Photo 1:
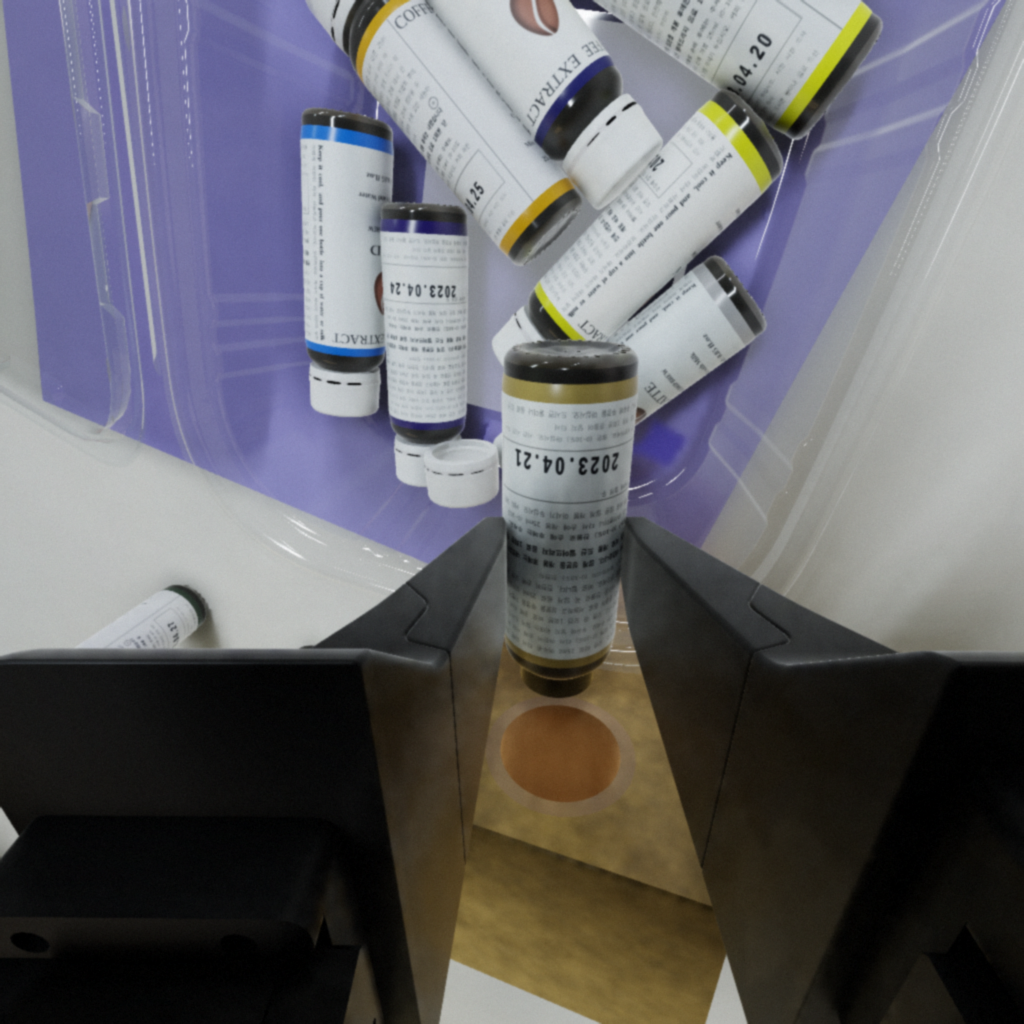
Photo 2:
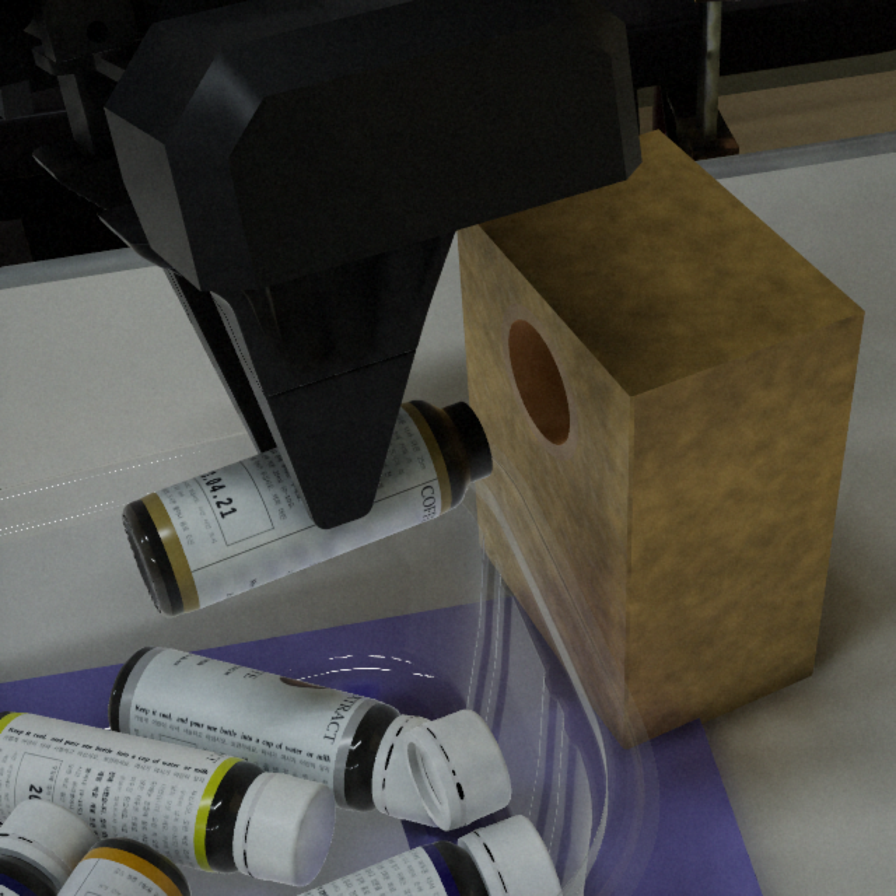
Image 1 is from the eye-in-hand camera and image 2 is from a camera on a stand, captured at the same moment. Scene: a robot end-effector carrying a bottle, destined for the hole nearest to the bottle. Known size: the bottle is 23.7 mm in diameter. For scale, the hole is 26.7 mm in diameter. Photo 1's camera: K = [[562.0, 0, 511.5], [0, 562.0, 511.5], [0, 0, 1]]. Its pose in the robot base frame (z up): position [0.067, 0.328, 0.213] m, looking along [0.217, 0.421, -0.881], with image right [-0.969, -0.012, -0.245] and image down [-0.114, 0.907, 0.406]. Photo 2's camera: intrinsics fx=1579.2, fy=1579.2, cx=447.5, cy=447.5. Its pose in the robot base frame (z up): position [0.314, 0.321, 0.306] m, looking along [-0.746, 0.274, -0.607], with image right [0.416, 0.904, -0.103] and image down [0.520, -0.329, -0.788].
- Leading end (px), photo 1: (556, 672)
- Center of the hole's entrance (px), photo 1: (559, 748)
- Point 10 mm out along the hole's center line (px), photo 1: (562, 715)
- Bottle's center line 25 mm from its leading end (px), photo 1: (560, 575)
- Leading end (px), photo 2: (474, 438)
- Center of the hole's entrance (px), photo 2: (538, 382)
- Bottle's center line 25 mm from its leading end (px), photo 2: (359, 481)
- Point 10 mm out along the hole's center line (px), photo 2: (494, 398)
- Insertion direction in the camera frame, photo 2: [0.90, -0.33, 0.27]
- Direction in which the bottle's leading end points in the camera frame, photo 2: [0.90, -0.34, 0.28]
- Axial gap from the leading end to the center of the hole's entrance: 16.2 mm
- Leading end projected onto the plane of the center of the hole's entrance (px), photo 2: (546, 412)
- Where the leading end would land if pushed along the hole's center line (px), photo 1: (553, 726)
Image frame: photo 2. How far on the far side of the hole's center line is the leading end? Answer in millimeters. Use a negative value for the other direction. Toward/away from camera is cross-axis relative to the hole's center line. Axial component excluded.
+1.7
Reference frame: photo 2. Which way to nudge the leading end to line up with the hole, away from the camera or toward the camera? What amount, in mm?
1.7 mm toward
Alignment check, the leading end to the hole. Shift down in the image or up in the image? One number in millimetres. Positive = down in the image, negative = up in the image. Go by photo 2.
-6.2
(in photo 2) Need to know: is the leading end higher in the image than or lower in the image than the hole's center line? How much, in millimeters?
6.2 mm lower
